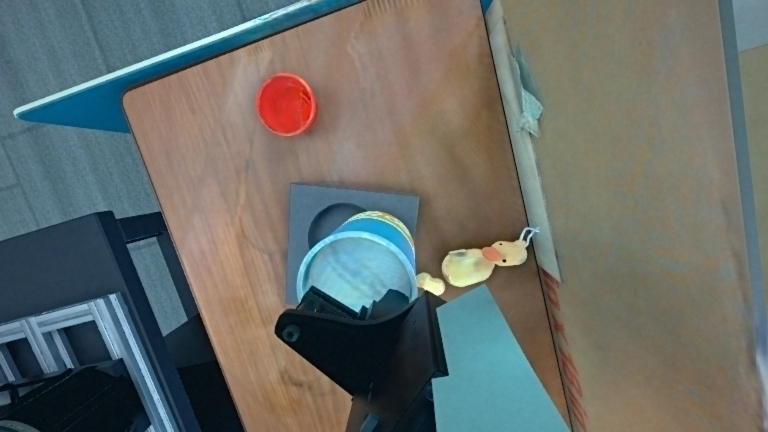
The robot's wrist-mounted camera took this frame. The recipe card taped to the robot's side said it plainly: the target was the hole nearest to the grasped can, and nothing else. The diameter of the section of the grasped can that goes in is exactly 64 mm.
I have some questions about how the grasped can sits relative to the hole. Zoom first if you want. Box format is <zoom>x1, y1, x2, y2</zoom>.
<zoom>270, 120, 480, 330</zoom>
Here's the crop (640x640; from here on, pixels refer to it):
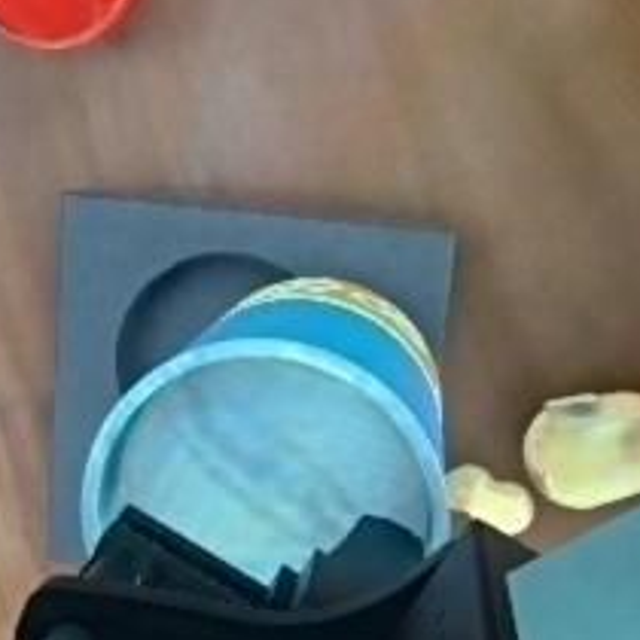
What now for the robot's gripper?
Move the grasped can 27.2 mm to the left and 3.7 mm toward the top of the picture. Then guide it straight in.
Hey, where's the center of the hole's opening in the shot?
(228, 367)
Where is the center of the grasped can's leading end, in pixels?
(316, 399)
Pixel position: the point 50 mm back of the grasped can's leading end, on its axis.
(286, 467)
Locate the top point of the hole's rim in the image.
(225, 252)
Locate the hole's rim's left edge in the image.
(115, 364)
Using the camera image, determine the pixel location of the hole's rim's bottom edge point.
(230, 477)
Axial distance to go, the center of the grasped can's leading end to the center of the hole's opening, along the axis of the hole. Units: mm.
Unclear at this size: roughly 11 to 38 mm. A closer look would help.
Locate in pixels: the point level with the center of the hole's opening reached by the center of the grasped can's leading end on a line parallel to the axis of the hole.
(324, 382)
